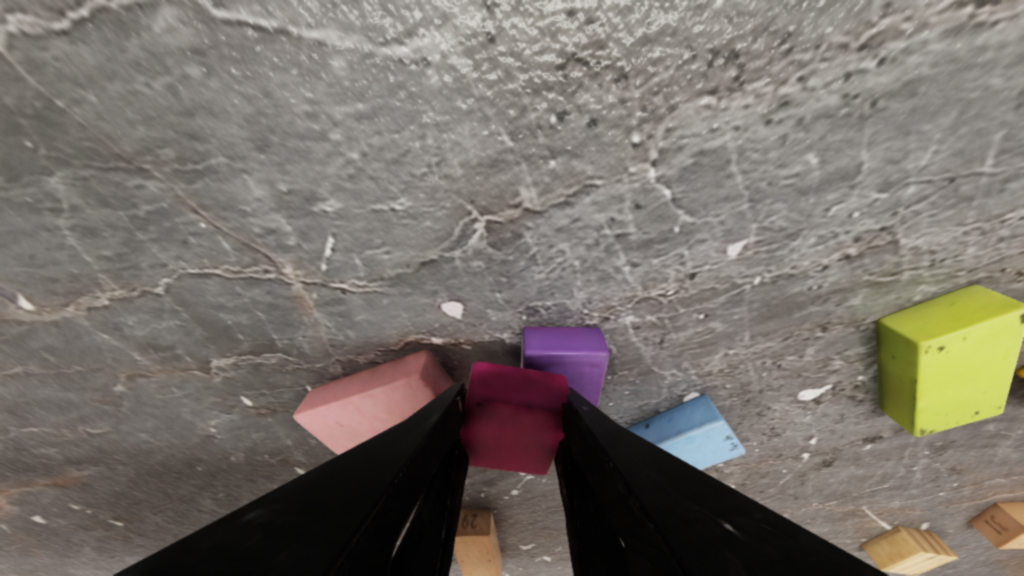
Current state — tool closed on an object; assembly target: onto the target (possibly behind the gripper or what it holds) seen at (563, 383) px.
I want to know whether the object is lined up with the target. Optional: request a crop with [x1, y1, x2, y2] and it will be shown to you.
[410, 240, 710, 540]
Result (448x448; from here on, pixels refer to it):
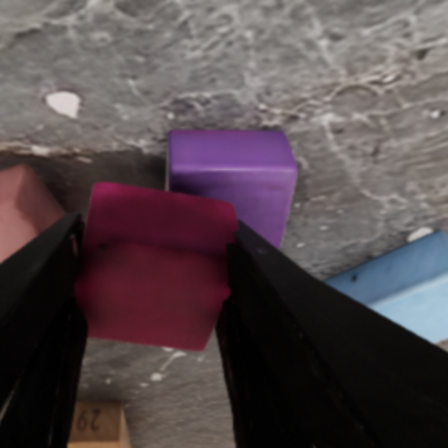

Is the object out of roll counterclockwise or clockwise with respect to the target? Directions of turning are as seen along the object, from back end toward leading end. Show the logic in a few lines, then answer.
Across its leading end, its midline runs from (84, 228) to (215, 248)
Matched to the target, that would run from (83, 238) to (218, 240)
So it's rolled about 11° clockwise
=> clockwise

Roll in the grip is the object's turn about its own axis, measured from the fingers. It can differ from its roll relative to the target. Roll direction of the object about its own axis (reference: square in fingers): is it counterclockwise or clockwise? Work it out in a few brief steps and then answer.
Across its leading end, its midline runs from (84, 228) to (215, 248)
Square in the fingers, that would run from (83, 238) to (218, 239)
So it's rolled about 12° clockwise
=> clockwise

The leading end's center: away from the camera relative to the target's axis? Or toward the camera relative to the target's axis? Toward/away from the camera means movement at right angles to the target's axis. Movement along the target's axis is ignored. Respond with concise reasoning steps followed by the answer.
Leading end at (150, 239), target at (228, 213)
Gap along the axis ≈ 10.1 mm
Pushed straight on, it lands at (151, 205)
Its miss has a component of 14.0 px toward the camera
Scale that way ≈ 2.9 px/mm
Offset = 14.0 / 2.9 = 4.8 mm
=> toward

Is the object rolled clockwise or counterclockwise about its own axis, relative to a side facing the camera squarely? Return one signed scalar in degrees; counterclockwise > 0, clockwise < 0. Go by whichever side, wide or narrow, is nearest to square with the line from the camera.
-11

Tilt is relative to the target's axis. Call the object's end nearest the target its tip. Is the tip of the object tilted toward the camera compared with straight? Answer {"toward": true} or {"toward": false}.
{"toward": false}

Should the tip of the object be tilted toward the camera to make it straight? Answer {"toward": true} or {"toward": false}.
{"toward": true}

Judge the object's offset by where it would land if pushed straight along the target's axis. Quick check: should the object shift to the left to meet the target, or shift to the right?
It should shift to the right.

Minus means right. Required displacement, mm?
-18.7 mm
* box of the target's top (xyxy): [165, 167, 301, 254]
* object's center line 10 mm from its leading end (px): (150, 277)
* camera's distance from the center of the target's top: 12.1 cm
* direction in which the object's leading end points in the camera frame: [0.00, -0.48, 0.88]
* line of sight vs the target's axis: 48 degrees
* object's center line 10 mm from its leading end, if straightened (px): (150, 278)
